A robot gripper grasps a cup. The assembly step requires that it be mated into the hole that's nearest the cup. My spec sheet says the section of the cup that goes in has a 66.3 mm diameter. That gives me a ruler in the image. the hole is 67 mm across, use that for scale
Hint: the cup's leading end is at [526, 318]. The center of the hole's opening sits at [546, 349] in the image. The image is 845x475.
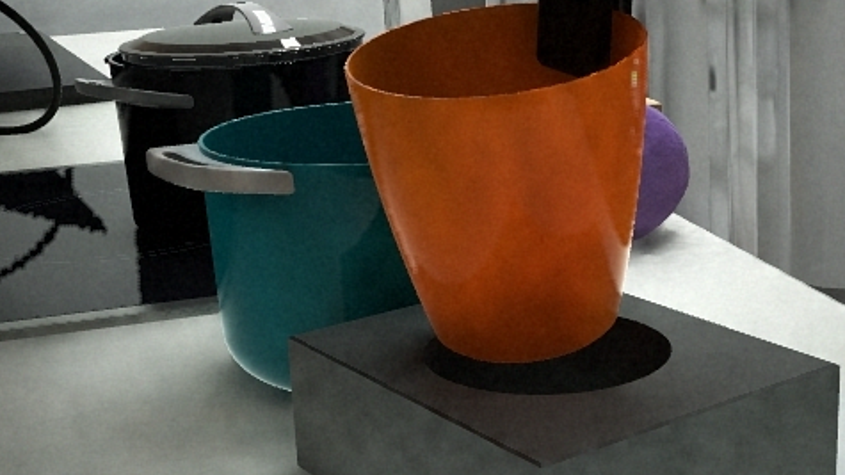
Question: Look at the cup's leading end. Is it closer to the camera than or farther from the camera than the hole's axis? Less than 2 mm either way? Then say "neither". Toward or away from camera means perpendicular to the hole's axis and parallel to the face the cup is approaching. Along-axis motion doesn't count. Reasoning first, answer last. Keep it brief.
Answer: Bottom at [526, 318], hole at [546, 349]
Gap along the axis ≈ 4.5 mm
Pushed straight in, it lands at [526, 333]
Its miss has a component of 15.8 px farther from the camera
Scale that way ≈ 1.21 px/mm
Offset = 15.8 / 1.21 = 13.1 mm
So: farther

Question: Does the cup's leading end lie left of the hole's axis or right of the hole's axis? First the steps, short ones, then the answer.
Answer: Bottom at [526, 318], hole at [546, 349]
Gap along the axis ≈ 4.5 mm
Pushed straight in, it lands at [526, 333]
Its miss has a component of 19.8 px left
Scale that way ≈ 3.64 px/mm
Offset = 19.8 / 3.64 = 5.4 mm
So: left

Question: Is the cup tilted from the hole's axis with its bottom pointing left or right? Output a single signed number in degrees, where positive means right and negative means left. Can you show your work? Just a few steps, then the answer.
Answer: Bottom at [526, 318]
50 mm back along its center line: [506, 151]
If it were straight, that would be at [520, 141]
The difference has a component of 14.1 px left
At about 3.77 px/mm, that's 14.1 / 3.77 = 3.7 mm
Its rear end leans asin(3.7 / 50) = 4° that way, so its bottom points right
So: 4

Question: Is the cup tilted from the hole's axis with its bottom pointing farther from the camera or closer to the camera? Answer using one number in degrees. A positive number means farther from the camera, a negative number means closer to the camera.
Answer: 10
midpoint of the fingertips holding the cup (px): [582, 65]
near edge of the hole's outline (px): [548, 394]
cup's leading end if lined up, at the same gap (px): [546, 333]
